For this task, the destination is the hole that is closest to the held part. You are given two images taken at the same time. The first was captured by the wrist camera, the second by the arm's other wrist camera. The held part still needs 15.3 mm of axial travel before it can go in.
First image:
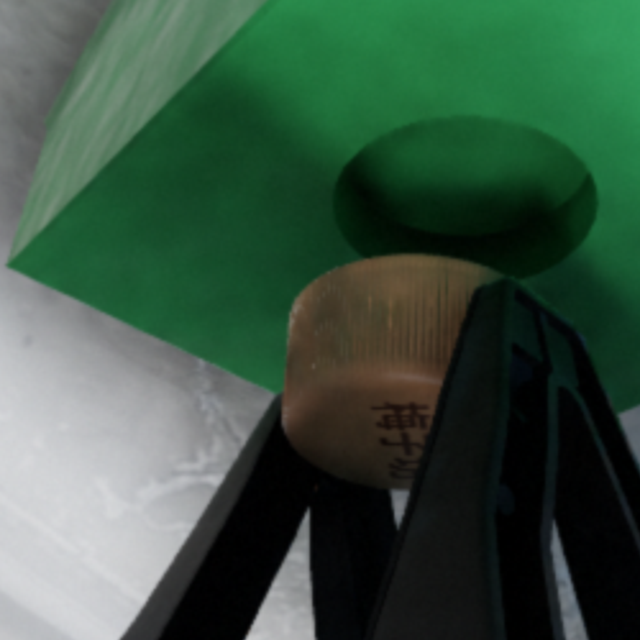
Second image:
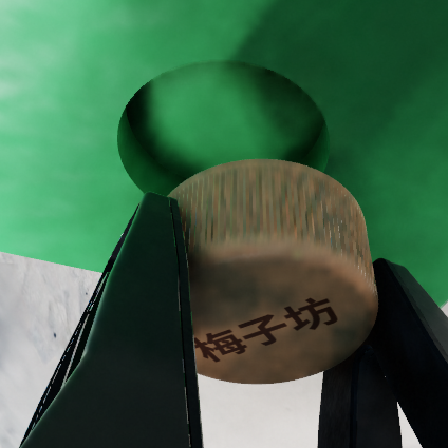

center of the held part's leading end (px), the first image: (415, 328)
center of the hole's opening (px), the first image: (462, 210)
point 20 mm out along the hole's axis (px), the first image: (458, 346)
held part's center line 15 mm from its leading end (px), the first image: (411, 440)
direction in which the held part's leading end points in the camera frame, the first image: [0.08, -0.86, 0.51]
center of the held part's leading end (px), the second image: (259, 239)
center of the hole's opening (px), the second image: (224, 151)
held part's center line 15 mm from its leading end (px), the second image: (262, 326)
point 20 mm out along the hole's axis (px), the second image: (220, 249)
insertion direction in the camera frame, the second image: [-0.03, -0.73, 0.68]
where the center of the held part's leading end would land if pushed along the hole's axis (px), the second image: (259, 167)
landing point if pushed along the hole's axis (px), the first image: (420, 228)
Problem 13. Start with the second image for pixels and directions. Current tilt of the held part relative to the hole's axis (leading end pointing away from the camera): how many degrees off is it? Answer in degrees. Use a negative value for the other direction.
2
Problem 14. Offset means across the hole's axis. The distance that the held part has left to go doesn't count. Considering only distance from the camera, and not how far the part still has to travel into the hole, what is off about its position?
It is too far from the camera
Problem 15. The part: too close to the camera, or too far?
Too far
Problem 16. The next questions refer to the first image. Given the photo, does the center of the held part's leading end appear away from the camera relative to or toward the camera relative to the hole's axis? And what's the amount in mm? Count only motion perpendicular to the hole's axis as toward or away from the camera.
away, 3.6 mm
